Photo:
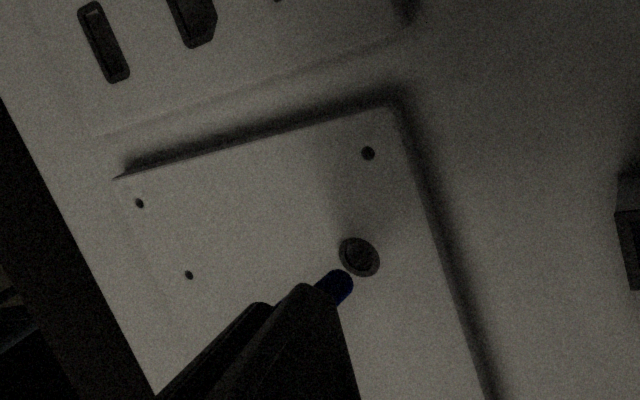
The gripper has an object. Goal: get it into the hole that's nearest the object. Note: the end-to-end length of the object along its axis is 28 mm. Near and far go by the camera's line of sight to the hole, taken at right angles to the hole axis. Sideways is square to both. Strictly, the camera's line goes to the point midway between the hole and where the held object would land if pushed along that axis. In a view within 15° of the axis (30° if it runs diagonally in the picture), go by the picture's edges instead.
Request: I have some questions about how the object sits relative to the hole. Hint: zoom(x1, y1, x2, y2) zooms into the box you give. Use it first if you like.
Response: zoom(290, 220, 390, 320)
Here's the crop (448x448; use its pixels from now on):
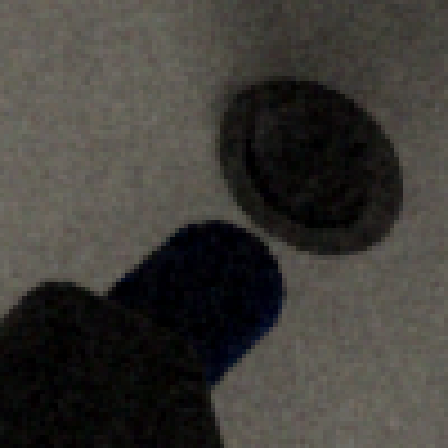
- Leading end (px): (223, 281)
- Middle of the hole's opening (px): (308, 168)
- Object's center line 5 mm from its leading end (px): (191, 310)
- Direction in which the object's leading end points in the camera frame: [0.41, -0.22, 0.89]
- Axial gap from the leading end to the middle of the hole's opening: 9.0 mm
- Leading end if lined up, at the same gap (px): (248, 241)
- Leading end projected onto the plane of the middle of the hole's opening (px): (283, 207)
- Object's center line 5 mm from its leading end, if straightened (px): (187, 325)
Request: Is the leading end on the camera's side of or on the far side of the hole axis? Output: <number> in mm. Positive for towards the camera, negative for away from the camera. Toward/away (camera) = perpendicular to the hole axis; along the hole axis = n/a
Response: -3.8
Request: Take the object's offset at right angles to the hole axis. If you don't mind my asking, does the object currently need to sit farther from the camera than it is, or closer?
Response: closer
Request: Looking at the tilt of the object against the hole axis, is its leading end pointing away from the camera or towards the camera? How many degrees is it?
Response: 11.6° away
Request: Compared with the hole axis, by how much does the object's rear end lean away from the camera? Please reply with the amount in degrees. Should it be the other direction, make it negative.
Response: -11.6
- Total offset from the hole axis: 3.8 mm
